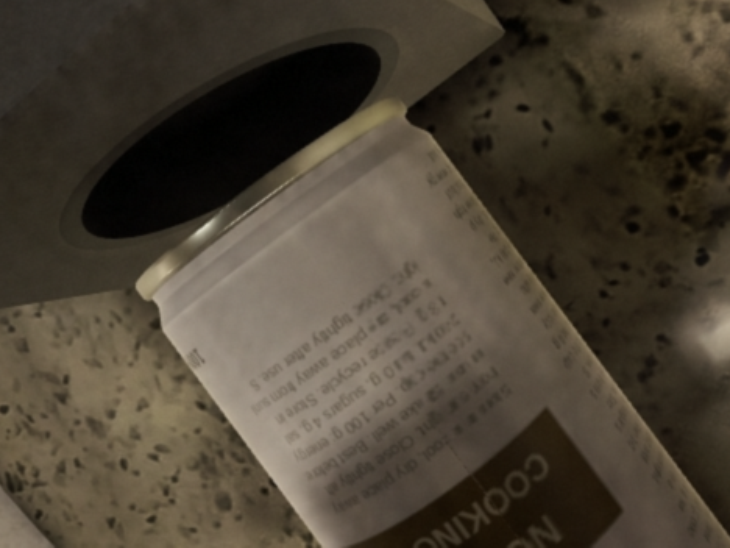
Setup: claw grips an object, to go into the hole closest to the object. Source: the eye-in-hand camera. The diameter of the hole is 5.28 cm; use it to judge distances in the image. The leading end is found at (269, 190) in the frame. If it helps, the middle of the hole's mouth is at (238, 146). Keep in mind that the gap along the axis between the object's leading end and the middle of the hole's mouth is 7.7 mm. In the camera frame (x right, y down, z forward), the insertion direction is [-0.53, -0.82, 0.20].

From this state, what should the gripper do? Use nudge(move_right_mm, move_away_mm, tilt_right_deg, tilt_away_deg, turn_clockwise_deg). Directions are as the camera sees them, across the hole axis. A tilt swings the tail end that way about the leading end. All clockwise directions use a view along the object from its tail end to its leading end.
nudge(-0.5, -3.9, -5, -11, 0)
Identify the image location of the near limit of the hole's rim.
(206, 93)
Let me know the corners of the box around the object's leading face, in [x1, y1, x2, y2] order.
[134, 94, 396, 286]
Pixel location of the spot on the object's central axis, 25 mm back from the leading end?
(362, 315)
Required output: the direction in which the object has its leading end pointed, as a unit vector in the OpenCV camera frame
[-0.60, -0.80, 0.01]
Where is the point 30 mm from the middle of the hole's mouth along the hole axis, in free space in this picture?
(337, 307)
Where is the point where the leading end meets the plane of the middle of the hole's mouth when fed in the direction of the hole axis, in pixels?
(245, 150)
